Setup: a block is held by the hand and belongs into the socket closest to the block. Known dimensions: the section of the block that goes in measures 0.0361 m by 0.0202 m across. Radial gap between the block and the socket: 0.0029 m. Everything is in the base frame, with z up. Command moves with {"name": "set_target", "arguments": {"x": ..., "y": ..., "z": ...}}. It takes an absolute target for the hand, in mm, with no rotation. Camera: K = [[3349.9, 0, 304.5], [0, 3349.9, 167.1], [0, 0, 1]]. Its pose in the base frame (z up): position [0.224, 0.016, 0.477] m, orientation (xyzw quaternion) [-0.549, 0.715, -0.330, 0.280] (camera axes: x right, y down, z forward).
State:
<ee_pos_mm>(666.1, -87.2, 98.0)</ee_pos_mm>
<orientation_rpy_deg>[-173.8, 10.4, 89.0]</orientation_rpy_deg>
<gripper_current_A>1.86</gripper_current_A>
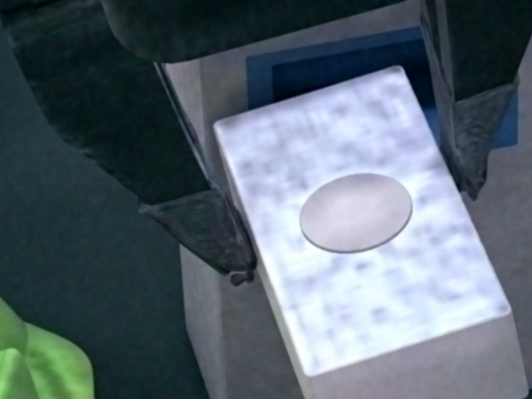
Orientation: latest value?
[-173.8, 10.4, 89.0]
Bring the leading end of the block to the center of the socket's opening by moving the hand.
{"name": "set_target", "arguments": {"x": 671.5, "y": -101.5, "z": 98.2}}
